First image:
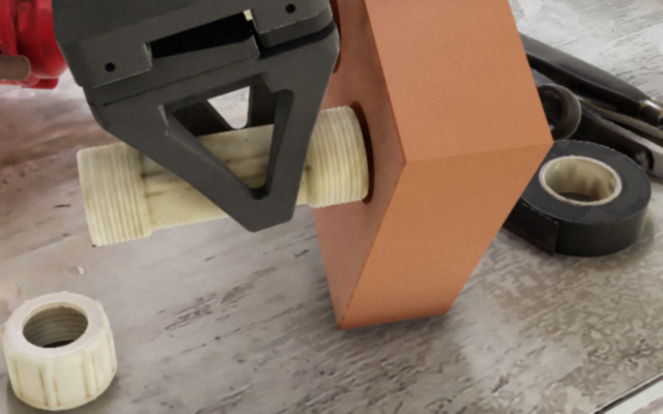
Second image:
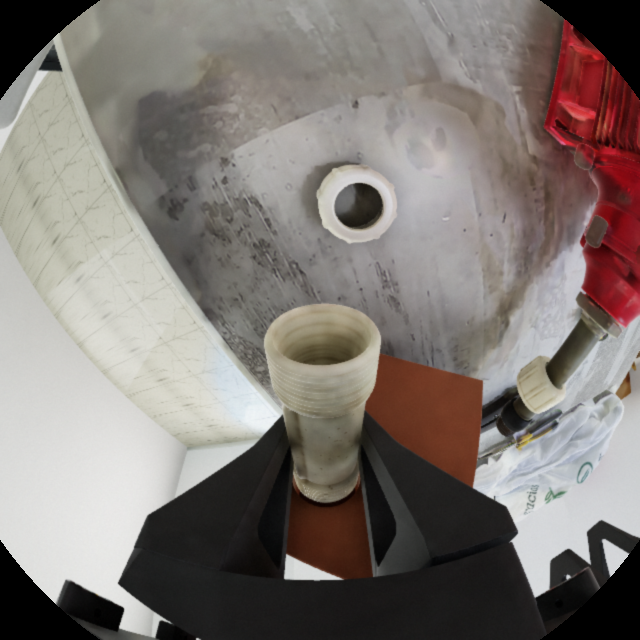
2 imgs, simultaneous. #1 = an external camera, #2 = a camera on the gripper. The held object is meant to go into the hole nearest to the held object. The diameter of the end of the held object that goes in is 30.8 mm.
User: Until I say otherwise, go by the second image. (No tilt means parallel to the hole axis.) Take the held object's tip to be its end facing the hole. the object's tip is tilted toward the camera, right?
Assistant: yes
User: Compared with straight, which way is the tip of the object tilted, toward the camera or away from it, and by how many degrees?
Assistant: Toward the camera, 3°
